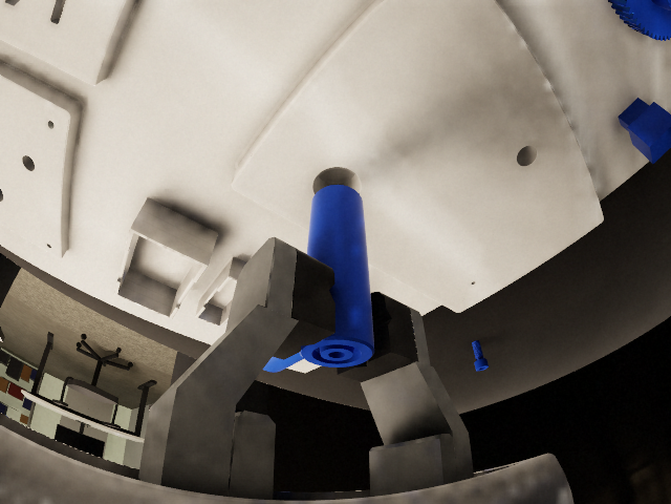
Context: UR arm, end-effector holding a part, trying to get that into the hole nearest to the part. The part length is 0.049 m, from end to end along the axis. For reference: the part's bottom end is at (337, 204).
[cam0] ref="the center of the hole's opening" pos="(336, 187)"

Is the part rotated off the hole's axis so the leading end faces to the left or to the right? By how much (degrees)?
2 deg right
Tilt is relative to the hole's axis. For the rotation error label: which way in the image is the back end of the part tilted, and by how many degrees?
Left, 2°
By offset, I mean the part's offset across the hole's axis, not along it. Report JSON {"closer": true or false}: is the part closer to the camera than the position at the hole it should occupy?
{"closer": true}
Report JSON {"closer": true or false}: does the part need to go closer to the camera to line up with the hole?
{"closer": false}
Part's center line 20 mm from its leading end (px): (337, 252)
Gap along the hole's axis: 0.014 m
